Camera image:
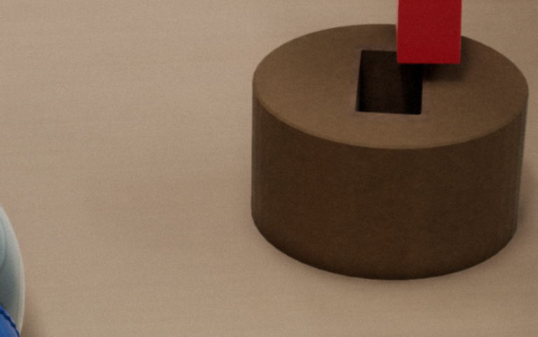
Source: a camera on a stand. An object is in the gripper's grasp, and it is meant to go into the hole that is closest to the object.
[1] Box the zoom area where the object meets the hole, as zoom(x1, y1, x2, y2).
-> zoom(318, 0, 538, 220)
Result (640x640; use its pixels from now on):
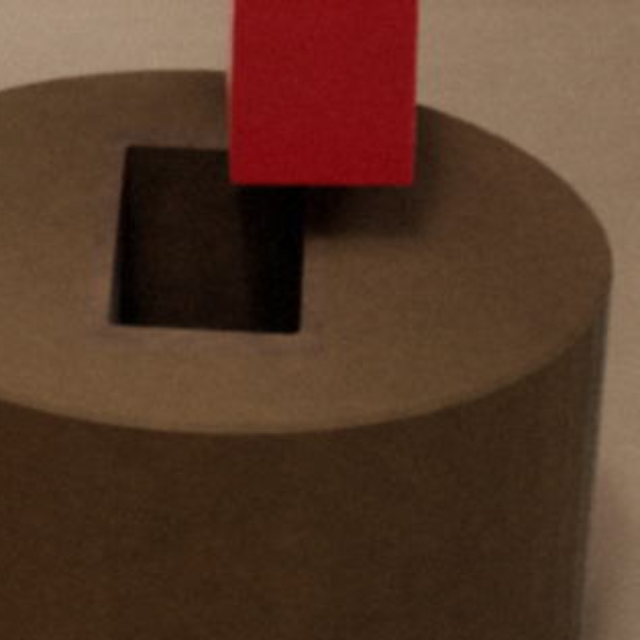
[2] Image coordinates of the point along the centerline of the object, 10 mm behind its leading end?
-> [318, 26]
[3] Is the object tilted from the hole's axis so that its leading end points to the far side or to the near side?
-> near side
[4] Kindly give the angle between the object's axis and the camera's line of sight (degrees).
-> 72.1°
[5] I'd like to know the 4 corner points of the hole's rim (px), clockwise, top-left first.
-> [126, 144], [308, 153], [300, 335], [106, 325]
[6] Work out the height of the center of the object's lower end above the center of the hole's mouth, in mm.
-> 4.1 mm
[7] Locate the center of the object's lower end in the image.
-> [316, 124]
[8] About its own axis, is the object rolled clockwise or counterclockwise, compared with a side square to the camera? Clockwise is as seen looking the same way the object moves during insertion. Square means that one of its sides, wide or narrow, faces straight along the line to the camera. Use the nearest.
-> counterclockwise
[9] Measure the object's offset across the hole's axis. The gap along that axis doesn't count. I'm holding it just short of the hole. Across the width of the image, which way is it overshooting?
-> To the right.
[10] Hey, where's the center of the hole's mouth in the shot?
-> [210, 237]
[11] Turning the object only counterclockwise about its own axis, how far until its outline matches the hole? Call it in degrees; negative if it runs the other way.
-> -2.4
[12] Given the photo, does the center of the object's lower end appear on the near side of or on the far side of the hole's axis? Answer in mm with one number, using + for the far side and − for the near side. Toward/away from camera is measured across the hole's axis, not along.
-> 17.3
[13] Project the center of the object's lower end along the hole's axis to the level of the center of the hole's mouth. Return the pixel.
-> [314, 163]
